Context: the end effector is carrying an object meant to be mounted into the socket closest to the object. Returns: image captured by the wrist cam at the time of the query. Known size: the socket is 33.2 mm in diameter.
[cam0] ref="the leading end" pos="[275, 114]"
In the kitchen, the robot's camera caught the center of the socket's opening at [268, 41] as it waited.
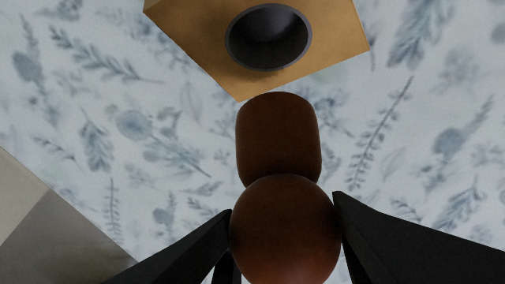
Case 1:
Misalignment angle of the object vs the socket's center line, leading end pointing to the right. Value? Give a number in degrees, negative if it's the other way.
1
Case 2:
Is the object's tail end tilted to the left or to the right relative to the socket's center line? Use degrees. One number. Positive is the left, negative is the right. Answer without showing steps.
1
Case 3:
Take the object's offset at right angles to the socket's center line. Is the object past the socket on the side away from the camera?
Yes
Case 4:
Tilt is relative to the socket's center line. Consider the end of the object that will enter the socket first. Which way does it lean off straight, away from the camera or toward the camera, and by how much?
Away from the camera, 2°
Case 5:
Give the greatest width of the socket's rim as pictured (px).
80 px
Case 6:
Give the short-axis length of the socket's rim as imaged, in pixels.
61 px
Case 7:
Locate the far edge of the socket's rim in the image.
[270, 68]
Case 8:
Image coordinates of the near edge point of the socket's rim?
[265, 7]
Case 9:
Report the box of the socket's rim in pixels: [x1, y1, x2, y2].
[228, 7, 308, 69]
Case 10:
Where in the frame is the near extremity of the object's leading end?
[272, 89]
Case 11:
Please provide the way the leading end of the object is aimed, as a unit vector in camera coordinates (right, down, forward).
[-0.03, -0.84, 0.54]
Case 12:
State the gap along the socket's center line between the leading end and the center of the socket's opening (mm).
30.0 mm
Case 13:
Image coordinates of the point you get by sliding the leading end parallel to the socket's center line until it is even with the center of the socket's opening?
[269, 59]
